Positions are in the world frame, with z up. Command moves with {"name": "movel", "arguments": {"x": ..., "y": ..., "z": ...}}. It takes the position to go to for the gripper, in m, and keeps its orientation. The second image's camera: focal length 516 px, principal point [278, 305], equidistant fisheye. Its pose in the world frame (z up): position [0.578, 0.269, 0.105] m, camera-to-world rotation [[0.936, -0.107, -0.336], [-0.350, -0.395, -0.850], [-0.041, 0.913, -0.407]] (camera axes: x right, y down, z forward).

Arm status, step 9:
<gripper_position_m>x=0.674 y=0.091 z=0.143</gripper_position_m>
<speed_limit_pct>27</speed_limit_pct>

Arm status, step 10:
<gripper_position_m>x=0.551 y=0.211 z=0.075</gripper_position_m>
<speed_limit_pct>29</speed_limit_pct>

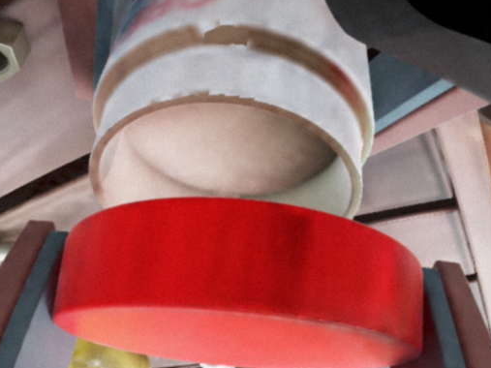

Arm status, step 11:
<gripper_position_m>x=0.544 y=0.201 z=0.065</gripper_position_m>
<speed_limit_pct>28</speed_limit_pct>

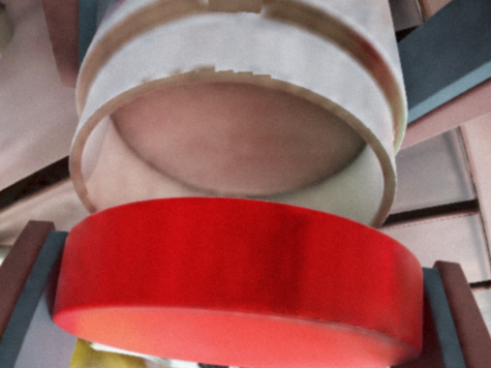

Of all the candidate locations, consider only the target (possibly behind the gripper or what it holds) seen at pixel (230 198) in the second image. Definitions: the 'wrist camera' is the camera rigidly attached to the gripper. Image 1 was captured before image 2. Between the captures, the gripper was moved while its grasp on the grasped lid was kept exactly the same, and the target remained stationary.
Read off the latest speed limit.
28%

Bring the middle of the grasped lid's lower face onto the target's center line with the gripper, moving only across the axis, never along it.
{"name": "movel", "arguments": {"x": 0.545, "y": 0.209, "z": 0.065}}

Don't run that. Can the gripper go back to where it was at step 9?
{"name": "movel", "arguments": {"x": 0.674, "y": 0.091, "z": 0.143}}
